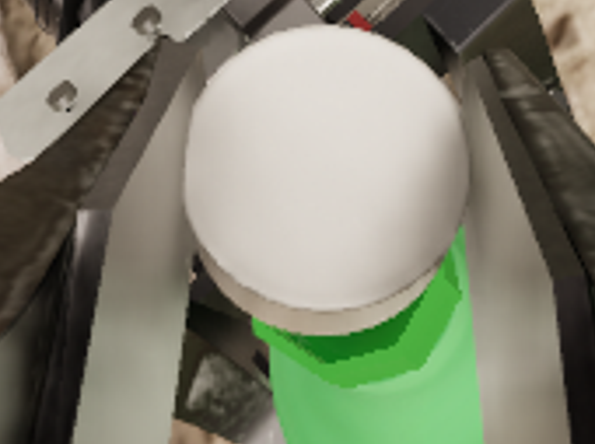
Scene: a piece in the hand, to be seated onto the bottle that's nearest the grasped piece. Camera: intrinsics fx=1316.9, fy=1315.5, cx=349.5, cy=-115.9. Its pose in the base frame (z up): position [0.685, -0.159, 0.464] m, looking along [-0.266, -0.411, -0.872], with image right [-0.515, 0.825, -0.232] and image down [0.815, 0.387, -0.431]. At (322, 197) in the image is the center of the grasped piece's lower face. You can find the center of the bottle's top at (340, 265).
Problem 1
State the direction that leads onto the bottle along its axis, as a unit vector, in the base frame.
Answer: [0.00, 0.00, -1.00]
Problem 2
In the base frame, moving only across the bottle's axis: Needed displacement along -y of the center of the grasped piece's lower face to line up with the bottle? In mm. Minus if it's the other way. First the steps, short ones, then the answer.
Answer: Move right ≈ 0.1 mm, along [-0.53, 0.85, 0.00]
Move toward the bottom of the picture ≈ 6.0 mm, along [0.85, 0.53, 0.00]
y: 0.1 × 0.85 + 6.0 × 0.53 = 3.3 mm
=> -3.3
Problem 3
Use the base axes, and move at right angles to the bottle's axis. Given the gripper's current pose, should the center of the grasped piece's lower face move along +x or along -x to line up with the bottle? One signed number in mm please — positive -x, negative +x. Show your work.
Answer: Move right ≈ 0.1 mm, along [-0.53, 0.85, 0.00]
Move toward the bottom of the picture ≈ 6.0 mm, along [0.85, 0.53, 0.00]
x: 0.1 × -0.53 + 6.0 × 0.85 = 5.0 mm
=> -5.0
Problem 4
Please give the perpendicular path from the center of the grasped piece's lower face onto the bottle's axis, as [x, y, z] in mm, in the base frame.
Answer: [5.1, 3.3, 0.0]
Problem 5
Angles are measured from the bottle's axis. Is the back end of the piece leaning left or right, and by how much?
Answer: Right, 16°
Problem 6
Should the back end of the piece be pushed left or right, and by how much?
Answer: Left, 16°
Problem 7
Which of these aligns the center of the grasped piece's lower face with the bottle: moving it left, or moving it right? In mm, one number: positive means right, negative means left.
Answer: 0.1
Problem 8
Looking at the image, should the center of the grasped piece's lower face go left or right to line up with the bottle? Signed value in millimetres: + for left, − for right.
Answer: -0.1
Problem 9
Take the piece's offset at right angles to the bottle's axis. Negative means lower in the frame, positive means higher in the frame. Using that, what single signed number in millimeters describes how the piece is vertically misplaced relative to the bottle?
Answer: +6.0 mm
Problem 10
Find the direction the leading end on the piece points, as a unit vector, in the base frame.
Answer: [0.17, -0.22, -0.96]
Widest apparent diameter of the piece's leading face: 268 px
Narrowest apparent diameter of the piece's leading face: 264 px
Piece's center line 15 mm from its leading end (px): (326, 159)
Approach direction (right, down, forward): [0.23, 0.43, 0.87]
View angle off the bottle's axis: 17 degrees
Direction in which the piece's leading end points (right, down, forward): [-0.04, 0.47, 0.88]
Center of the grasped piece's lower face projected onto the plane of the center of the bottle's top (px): (340, 213)
